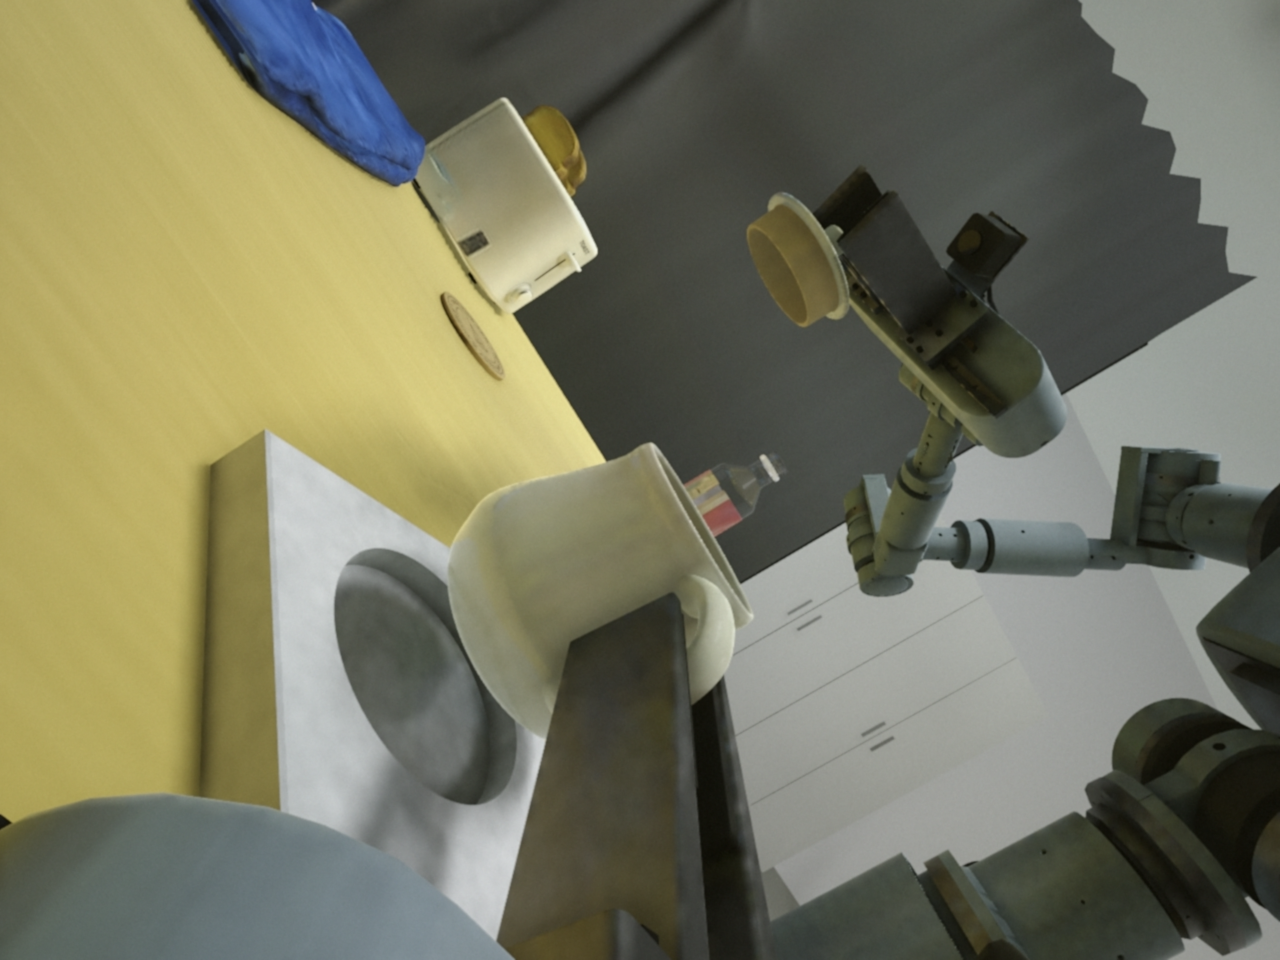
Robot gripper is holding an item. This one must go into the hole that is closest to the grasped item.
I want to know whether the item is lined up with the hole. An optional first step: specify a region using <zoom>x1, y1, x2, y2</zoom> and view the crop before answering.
<zoom>200, 360, 790, 950</zoom>
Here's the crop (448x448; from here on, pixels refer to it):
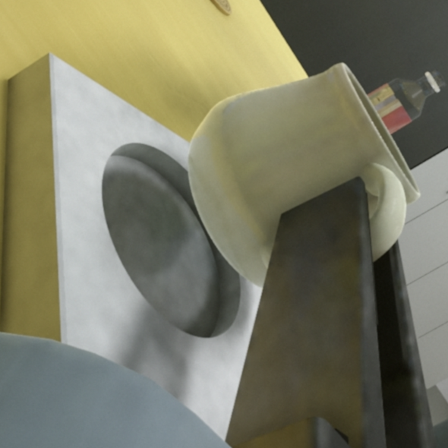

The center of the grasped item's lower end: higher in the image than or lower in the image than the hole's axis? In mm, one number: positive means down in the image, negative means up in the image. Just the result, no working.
+4.4

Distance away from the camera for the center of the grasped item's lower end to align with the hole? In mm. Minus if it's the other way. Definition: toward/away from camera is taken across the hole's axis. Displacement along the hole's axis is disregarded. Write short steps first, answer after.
Leading end at (235, 211), hole at (180, 232)
Gap along the axis ≈ 19.5 mm
Pushed straight in, it lands at (197, 234)
Its miss has a component of 14.2 px farther from the camera
Scale that way ≈ 1.18 px/mm
Offset = 14.2 / 1.18 = 12.0 mm
So: -12.0

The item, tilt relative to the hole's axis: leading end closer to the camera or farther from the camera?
Farther
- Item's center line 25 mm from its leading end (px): (285, 182)
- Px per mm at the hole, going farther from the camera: 1.2
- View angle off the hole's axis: 63 degrees
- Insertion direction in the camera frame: [-0.85, 0.52, 0.08]
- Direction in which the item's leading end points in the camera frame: [-0.86, 0.51, 0.11]
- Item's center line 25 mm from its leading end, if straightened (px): (285, 181)
